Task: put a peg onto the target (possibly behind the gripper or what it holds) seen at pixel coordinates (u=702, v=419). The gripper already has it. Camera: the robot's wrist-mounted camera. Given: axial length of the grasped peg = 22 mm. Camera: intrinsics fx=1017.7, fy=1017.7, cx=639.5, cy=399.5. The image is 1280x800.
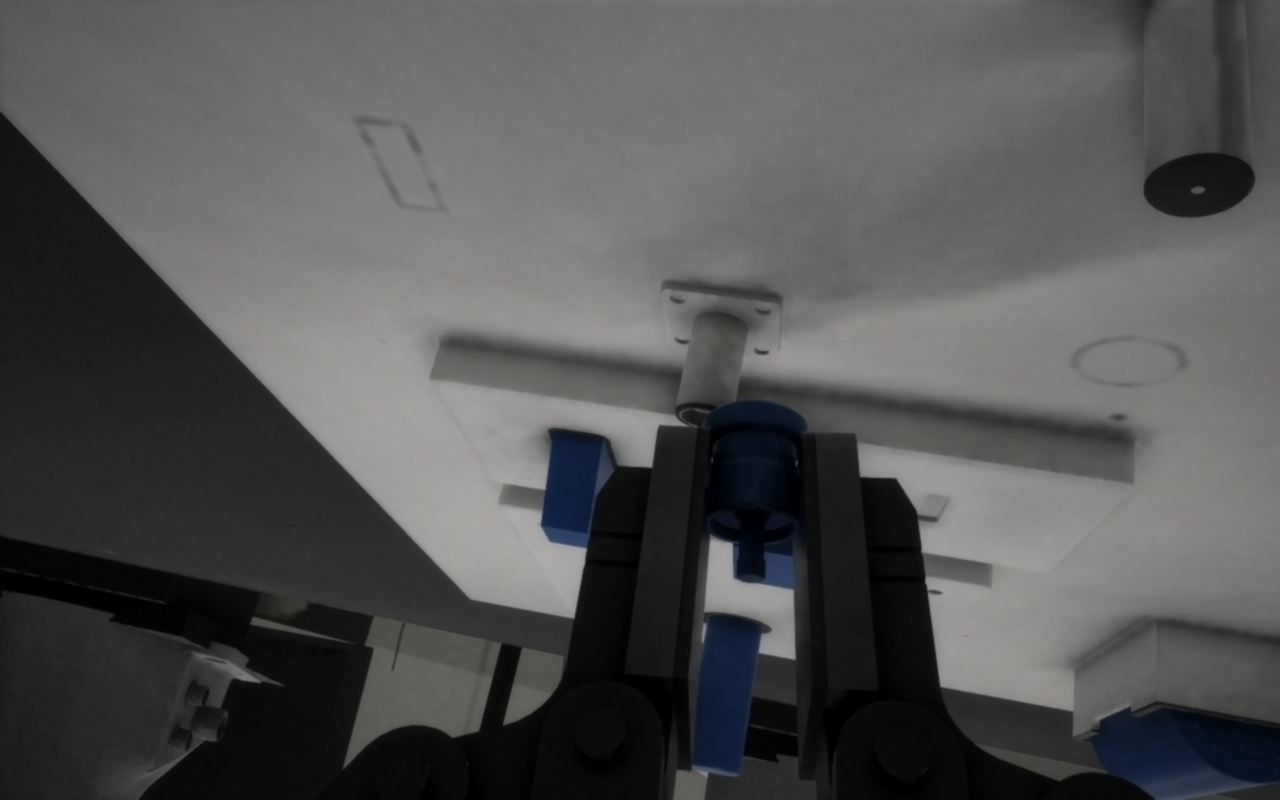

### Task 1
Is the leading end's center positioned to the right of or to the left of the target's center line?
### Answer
Right

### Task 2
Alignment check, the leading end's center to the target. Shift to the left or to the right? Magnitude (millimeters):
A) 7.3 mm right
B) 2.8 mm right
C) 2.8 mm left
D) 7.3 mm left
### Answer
D

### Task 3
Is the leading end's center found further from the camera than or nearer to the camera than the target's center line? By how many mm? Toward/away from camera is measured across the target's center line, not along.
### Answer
Nearer, 6.1 mm

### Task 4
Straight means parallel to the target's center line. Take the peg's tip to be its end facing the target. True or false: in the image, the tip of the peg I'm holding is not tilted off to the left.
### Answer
False

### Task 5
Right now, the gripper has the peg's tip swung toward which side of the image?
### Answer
Left

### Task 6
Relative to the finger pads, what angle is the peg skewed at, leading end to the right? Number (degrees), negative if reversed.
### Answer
0

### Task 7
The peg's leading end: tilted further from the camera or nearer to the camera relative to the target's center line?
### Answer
Further

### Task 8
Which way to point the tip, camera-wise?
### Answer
Toward the camera.

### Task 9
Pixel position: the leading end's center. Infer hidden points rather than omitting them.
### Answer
(755, 425)

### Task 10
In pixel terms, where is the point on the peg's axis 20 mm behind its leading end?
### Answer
(751, 562)

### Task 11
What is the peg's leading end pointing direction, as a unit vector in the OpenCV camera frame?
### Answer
[0.08, -0.86, 0.51]

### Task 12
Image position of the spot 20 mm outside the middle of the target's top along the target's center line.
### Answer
(676, 552)

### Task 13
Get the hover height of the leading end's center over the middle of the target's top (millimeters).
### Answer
2.1 mm

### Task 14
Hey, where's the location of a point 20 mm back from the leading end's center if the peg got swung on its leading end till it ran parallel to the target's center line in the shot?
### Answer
(731, 566)

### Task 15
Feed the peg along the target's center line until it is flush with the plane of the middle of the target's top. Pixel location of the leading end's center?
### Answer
(757, 411)

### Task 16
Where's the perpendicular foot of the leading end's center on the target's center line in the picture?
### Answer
(700, 432)
